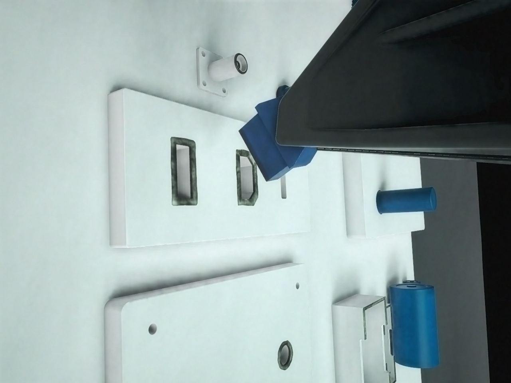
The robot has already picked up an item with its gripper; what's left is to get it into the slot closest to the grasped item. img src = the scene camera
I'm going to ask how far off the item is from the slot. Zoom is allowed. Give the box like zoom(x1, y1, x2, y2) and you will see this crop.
zoom(140, 70, 290, 220)
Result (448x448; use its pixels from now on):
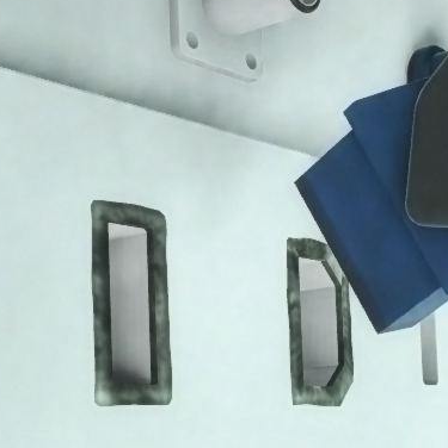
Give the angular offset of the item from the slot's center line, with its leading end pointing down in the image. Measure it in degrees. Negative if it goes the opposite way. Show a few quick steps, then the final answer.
Leading end at (353,254)
10 mm back along its center line: (420,200)
If it were straight, that would be at (436,241)
The difference has a component of 43.5 px up in the image
At about 10.22 px/mm, that's 43.5 / 10.22 = 4.3 mm
Its back end leans asin(4.3 / 10) = 25° that way, so its leading end points down in the image
Answer: 25
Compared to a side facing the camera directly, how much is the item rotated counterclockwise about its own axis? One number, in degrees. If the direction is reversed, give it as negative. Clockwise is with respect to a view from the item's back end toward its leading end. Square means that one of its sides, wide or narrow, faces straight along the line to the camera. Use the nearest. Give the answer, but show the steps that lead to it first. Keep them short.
Across its leading end, its midline runs from (312,181) to (395,330)
Square to the camera, that would run from (297,185) to (409,323)
So it's rolled about 19° clockwise
Answer: -19
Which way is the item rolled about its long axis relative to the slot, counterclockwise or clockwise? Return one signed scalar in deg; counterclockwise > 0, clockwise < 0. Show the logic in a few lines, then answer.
Across its leading end, its midline runs from (312,181) to (395,330)
Matched to the slot, that would run from (322,181) to (386,331)
So it's rolled about 10° counterclockwise
Answer: 10
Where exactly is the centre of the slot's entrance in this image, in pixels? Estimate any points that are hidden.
(133,303)
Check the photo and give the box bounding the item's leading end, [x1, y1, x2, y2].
[293, 180, 413, 334]
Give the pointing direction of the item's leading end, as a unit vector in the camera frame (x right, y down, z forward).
[-0.65, 0.49, 0.58]
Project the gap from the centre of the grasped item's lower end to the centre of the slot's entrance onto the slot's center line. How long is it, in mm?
32.6 mm
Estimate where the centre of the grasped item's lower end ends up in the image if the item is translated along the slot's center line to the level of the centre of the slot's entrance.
(129,290)
